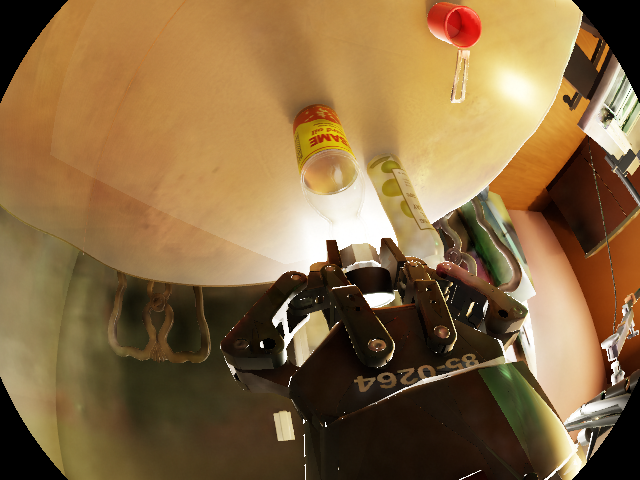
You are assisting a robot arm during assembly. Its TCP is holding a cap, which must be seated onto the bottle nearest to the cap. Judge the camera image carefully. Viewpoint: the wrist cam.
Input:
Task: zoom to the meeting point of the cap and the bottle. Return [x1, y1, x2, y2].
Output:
[300, 200, 400, 300]
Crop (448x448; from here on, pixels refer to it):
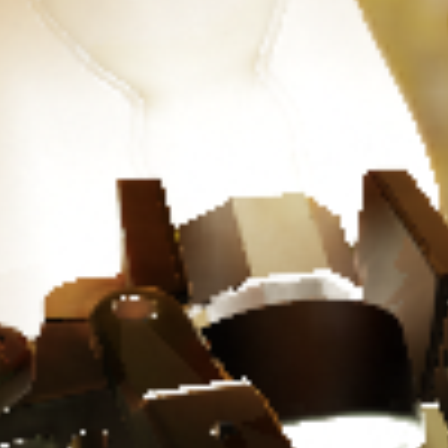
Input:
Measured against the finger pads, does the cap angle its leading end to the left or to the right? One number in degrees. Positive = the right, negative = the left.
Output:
-1
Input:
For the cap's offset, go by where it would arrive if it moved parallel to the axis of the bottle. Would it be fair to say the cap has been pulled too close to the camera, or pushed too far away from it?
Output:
pulled
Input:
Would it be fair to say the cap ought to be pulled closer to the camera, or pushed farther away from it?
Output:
pushed
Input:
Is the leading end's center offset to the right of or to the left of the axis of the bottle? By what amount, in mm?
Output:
Right, 1.1 mm
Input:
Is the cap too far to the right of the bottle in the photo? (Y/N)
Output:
Y
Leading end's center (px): [284, 349]
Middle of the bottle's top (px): [268, 319]
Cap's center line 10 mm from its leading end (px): [294, 413]
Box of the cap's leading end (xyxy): [164, 294, 401, 394]
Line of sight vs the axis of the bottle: 67°
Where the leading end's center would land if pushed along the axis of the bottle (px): [271, 301]
